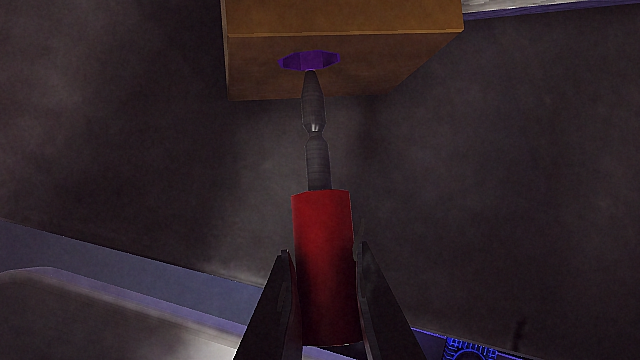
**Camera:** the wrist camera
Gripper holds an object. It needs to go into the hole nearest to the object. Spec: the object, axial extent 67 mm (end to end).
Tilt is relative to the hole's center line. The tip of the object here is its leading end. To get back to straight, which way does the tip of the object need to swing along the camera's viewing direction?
Toward the camera

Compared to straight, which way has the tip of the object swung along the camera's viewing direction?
Away from the camera

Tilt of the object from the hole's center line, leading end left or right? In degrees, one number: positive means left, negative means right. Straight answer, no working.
0

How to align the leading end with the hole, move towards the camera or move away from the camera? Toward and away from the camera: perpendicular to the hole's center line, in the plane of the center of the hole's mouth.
away

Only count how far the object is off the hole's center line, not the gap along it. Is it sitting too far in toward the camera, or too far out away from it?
Too far in toward the camera

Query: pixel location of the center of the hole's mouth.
[309, 61]

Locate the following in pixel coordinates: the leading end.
[310, 71]

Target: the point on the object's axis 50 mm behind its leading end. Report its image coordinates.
[326, 268]

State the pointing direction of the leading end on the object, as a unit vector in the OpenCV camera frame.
[-0.08, -0.98, 0.20]

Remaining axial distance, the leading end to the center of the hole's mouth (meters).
0.0053 m

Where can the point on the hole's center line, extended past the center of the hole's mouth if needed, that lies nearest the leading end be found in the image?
[310, 79]

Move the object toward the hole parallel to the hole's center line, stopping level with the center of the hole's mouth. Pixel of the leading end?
[308, 51]

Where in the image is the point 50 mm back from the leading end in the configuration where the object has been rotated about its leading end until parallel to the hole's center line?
[327, 267]
